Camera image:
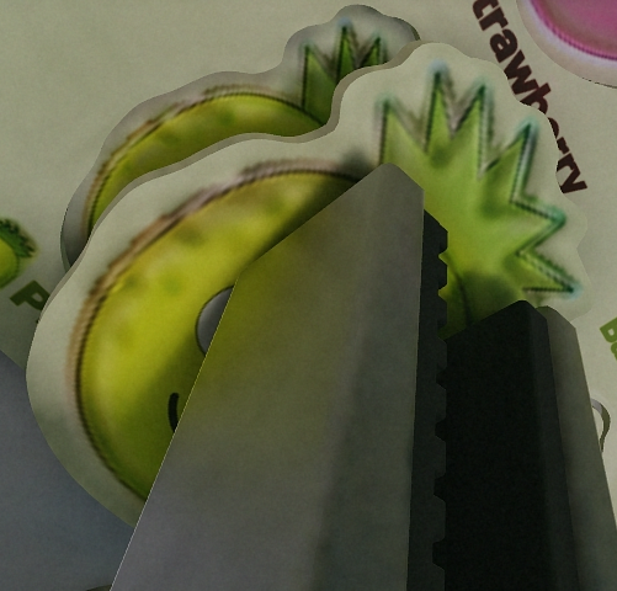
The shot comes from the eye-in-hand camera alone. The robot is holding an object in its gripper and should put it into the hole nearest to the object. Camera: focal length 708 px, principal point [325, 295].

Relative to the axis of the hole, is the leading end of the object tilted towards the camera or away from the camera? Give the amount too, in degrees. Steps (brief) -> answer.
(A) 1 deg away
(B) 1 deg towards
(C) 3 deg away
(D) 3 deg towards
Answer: Leading end at [324, 321]
10 mm back along its center line: [348, 364]
If it were straight, that would be at [341, 371]
The difference has a component of 4.5 px towards the camera
At about 8.18 px/mm, that's 4.5 / 8.18 = 0.6 mm
Its tail end leans asin(0.6 / 10) = 3° that way, so its leading end points away from the camera
So: C
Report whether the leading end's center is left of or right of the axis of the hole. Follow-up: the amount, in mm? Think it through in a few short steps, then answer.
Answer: Leading end at [324, 321], hole at [287, 227]
Gap along the axis ≈ 28.8 mm
Pushed straight in, it lands at [290, 222]
Its miss has a component of 4.2 px right
Scale that way ≈ 6.8 px/mm
Offset = 4.2 / 6.8 = 0.6 mm
So: Right, 0.6 mm
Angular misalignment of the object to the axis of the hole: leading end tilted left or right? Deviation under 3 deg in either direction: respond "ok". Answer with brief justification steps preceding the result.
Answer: Leading end at [324, 321]
10 mm back along its center line: [348, 364]
If it were straight, that would be at [341, 371]
The difference has a component of 8.9 px right
At about 10.07 px/mm, that's 8.9 / 10.07 = 0.9 mm
Its tail end leans asin(0.9 / 10) = 5° that way, so its leading end points left
So: Left
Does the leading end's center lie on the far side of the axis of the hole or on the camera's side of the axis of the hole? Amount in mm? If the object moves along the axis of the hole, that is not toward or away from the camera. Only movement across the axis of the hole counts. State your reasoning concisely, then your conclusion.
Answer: Leading end at [324, 321], hole at [287, 227]
Gap along the axis ≈ 28.8 mm
Pushed straight in, it lands at [290, 222]
Its miss has a component of 3.5 px towards the camera
Scale that way ≈ 6.26 px/mm
Offset = 3.5 / 6.26 = 0.6 mm
So: Camera's side, 0.6 mm
